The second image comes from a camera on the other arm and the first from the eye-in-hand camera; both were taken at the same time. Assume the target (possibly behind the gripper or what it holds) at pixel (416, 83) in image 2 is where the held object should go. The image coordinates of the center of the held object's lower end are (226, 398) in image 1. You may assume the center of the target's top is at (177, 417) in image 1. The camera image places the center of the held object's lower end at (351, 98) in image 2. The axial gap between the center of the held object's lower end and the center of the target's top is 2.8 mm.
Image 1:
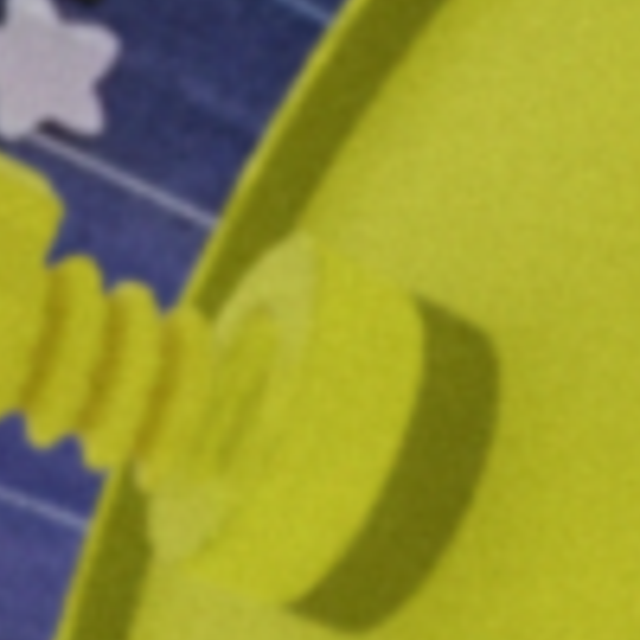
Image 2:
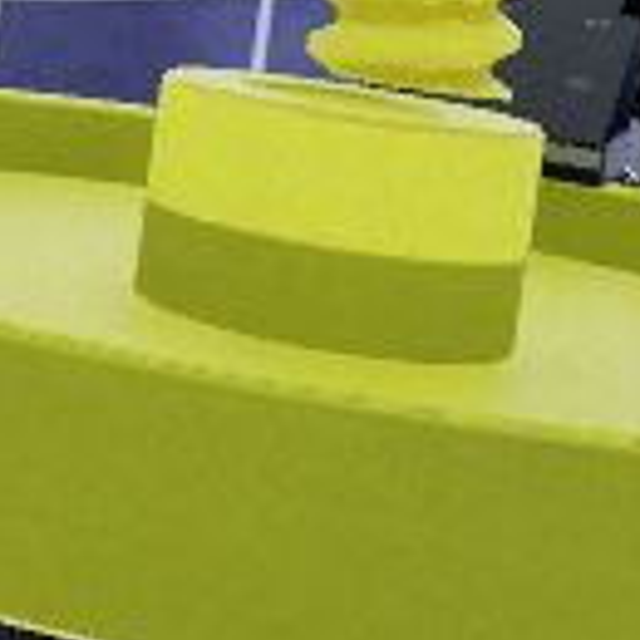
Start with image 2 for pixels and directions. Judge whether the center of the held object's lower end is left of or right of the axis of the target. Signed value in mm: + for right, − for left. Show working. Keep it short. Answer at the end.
Leading end at (351, 98), target at (416, 83)
Gap along the axis ≈ 2.8 mm
Pushed straight on, it lands at (354, 73)
Its miss has a component of 62.4 px left
Scale that way ≈ 9.45 px/mm
Offset = 62.4 / 9.45 = 6.6 mm
Final answer: -6.6

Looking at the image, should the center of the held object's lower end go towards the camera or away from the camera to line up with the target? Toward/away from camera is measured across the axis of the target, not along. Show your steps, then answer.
Image 2: leading end at (351, 98), target at (416, 83)
Image 1: leading end at (226, 398), target at (177, 417)
Let g be the gap along the axis, d the offset away from image 2's camera, and s the offset to the right in image 2
s ≈ -6.6 mm
In image 2 it looks 2.6 mm out along the axis: 1.0 g - 0.06 d = 2.6
In image 1 it looks -4.2 mm across the axis (down is positive): 0.46 d + 0.89 s = -4.2
Solving: g = 2.8 mm, d = 3.6 mm
Final answer: towards

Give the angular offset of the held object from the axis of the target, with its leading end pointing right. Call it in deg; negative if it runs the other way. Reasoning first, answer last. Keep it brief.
Leading end at (351, 98)
30 mm back along its center line: (313, 370)
If it were straight, that would be at (317, 371)
The difference has a component of 4.2 px left
At about 9.35 px/mm, that's 4.2 / 9.35 = 0.4 mm
Its back end leans asin(0.4 / 30) = 1° that way, so its leading end points right
Final answer: 1

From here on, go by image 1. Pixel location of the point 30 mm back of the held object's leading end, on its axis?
(439, 493)

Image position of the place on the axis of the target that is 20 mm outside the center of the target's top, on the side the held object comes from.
(320, 480)

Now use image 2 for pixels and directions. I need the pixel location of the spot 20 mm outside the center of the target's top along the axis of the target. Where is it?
(393, 269)

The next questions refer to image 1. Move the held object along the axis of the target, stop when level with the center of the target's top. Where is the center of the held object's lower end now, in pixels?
(205, 389)
